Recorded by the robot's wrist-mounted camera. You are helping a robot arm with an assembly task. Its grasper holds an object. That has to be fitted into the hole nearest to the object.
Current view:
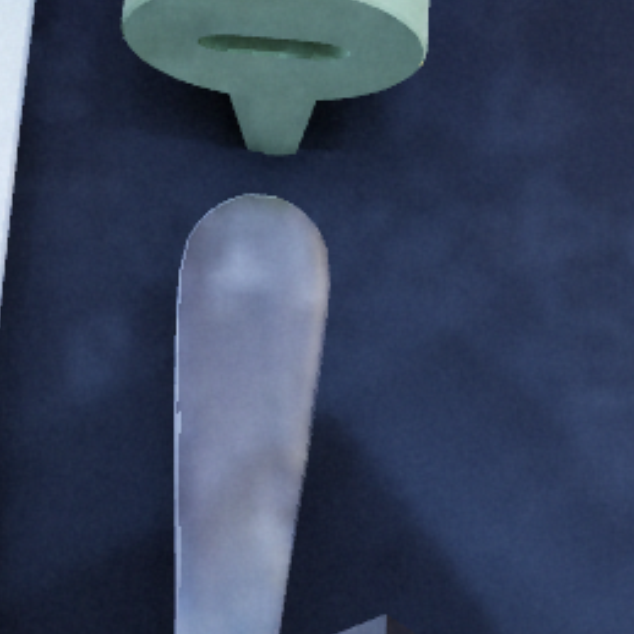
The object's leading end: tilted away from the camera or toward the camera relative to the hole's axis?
away
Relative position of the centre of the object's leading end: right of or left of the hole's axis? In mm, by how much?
0 mm
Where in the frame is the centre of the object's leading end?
(261, 195)
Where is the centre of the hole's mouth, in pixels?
(273, 47)
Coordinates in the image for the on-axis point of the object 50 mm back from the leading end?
(231, 560)
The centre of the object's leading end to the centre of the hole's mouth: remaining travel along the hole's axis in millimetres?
23 mm
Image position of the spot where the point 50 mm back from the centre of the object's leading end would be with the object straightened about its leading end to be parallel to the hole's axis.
(228, 563)
